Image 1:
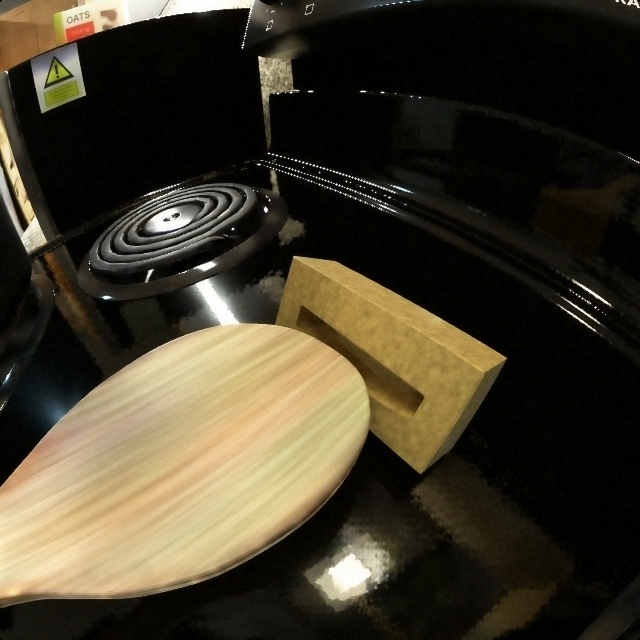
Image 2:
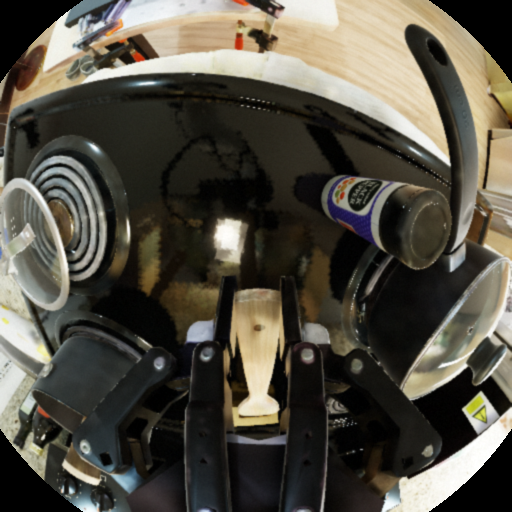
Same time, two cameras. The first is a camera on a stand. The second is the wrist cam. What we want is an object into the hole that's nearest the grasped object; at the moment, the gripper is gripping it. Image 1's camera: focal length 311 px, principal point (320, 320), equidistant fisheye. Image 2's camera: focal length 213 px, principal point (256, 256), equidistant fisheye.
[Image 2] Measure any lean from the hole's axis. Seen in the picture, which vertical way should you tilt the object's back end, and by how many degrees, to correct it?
Down, 15°

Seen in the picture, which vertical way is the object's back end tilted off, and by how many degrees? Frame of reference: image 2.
Up, 15°

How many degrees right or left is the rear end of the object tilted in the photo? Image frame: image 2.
12° left.

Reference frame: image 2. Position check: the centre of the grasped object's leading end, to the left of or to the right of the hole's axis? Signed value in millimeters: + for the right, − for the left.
5.4

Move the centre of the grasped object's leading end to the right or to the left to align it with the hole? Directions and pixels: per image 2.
Left

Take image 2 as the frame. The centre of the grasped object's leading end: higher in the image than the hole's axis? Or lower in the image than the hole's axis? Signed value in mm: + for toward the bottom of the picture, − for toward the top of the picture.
-0.3
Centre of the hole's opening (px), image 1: (347, 359)
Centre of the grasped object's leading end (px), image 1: (328, 350)
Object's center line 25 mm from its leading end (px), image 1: (263, 392)
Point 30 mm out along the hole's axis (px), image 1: (259, 374)
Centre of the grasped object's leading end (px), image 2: (258, 414)
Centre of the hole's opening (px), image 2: (254, 414)
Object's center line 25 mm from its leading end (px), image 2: (258, 411)
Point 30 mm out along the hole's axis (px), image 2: (258, 415)
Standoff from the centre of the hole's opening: 3.4 mm
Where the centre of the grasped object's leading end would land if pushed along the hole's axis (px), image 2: (258, 414)
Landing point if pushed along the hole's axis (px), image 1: (336, 349)
